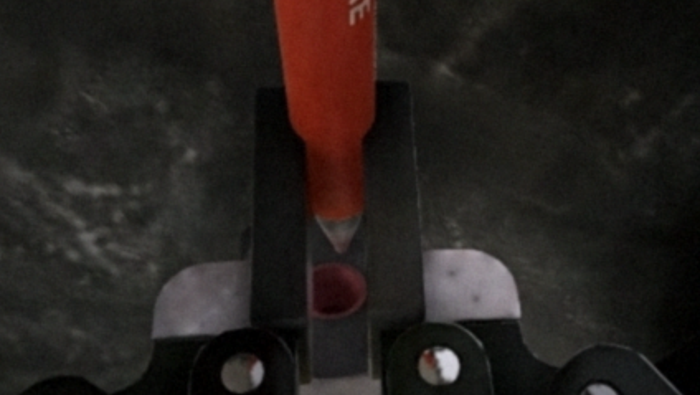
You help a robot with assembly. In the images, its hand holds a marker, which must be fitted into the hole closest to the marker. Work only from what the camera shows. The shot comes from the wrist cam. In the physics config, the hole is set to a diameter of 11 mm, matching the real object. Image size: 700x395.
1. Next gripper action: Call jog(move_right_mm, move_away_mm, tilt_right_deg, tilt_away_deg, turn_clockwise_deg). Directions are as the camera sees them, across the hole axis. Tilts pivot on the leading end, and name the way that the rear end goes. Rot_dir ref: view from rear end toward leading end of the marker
jog(-2.1, 0.0, 1, 16, 0)
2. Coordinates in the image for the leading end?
[341, 250]
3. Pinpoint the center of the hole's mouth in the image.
[331, 290]
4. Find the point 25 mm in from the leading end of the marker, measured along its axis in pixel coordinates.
[336, 179]
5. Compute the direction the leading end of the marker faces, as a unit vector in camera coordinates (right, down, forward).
[-0.04, 0.57, 0.82]
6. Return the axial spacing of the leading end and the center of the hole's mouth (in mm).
10.6
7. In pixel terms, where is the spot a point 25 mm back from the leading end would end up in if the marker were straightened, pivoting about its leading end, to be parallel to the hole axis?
[336, 144]
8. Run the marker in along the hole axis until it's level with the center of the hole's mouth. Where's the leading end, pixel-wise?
[343, 288]
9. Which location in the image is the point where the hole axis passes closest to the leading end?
[329, 251]
